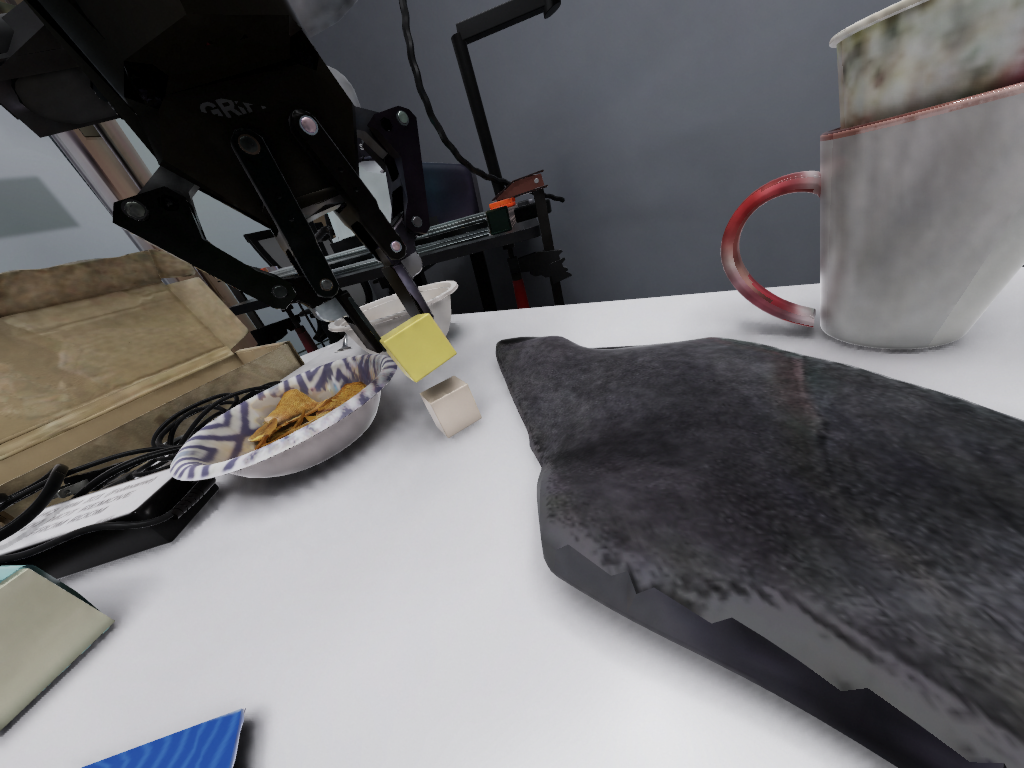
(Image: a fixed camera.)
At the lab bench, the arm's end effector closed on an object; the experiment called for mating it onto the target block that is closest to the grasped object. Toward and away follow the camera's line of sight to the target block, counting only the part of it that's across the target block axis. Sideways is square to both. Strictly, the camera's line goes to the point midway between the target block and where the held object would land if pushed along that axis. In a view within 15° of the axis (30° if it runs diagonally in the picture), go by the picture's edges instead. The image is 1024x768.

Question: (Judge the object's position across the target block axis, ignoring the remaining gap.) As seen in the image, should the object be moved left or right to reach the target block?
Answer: Right
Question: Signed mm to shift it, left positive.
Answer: -1.3 mm
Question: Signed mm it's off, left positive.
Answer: 1.3 mm
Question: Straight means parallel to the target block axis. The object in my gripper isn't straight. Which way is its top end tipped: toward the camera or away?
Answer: Away from the camera.
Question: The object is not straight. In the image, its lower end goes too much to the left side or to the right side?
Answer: right
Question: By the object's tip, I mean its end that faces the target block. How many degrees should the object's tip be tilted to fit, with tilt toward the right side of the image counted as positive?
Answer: -11.2°
